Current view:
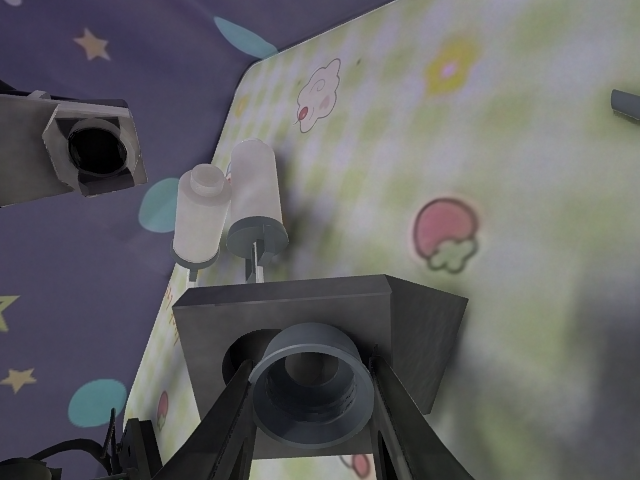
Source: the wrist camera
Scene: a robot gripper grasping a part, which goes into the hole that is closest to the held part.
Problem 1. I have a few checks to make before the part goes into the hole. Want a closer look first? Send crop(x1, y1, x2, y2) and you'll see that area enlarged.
crop(200, 170, 500, 470)
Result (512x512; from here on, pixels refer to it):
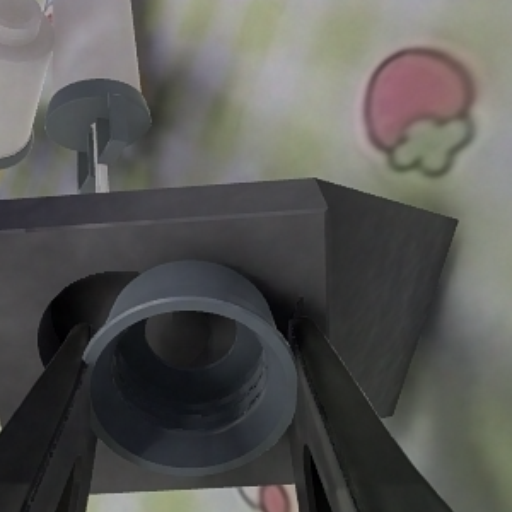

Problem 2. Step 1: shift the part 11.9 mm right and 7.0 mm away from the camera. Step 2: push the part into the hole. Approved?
No. That move goes the wrong way. Move the part 11.9 mm left and 7.0 mm away from the camera. Then push it straight in.

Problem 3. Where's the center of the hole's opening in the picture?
(125, 347)

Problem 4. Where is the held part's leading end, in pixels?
(191, 329)

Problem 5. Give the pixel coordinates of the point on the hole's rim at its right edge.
(213, 357)

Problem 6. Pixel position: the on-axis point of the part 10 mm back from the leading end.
(189, 369)

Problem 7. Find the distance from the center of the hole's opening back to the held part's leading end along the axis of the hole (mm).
1.3

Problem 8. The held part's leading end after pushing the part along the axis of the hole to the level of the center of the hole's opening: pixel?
(191, 324)
